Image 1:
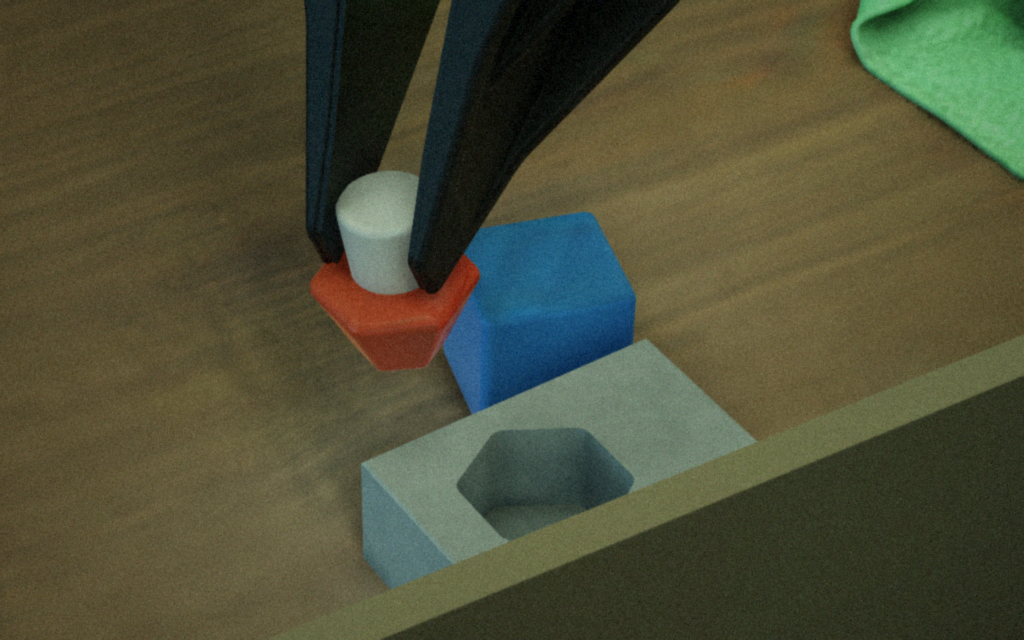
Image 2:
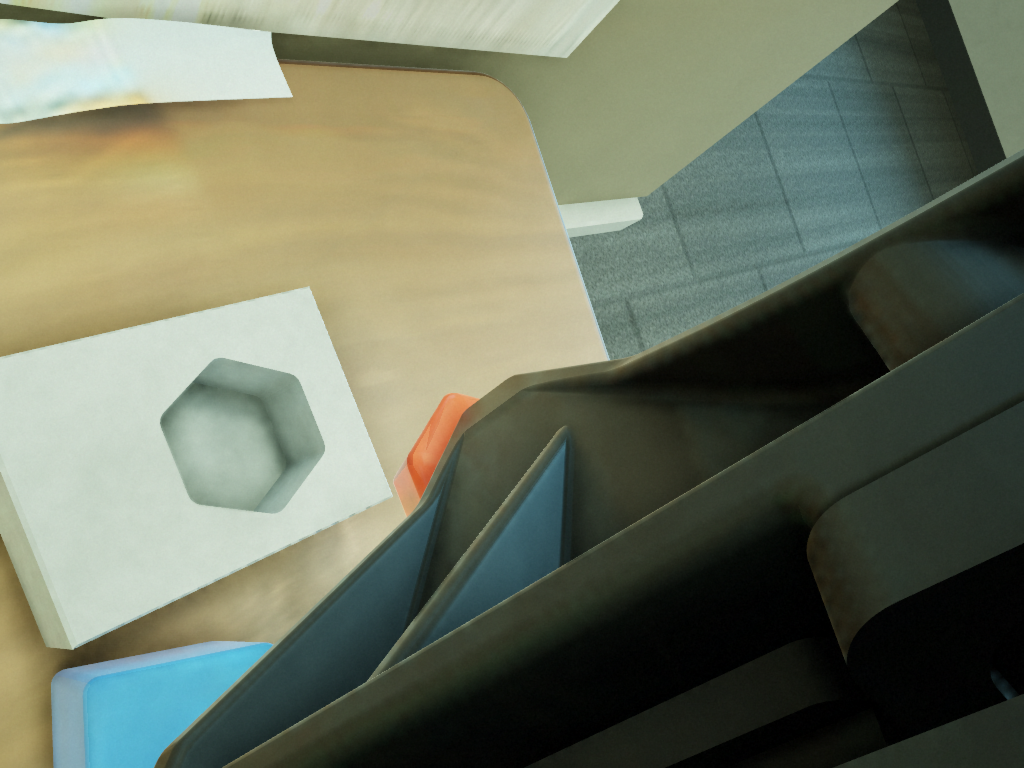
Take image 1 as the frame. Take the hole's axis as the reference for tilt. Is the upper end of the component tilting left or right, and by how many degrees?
Left, 4 degrees
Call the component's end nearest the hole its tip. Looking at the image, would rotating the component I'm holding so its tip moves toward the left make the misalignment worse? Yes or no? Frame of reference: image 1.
No
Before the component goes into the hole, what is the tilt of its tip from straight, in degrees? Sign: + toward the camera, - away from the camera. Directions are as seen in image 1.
-2°
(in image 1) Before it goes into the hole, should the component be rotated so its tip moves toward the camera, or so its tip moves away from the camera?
It should be rotated so its tip moves toward the camera.
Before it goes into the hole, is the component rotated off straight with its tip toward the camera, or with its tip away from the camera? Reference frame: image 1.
It's rotated with its tip away from the camera.
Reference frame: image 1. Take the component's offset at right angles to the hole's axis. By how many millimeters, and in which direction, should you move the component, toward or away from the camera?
8.0 mm toward the camera
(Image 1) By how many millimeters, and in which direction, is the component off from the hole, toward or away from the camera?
8.0 mm away from the camera
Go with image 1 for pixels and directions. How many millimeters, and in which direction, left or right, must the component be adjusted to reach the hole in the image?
25.6 mm, right
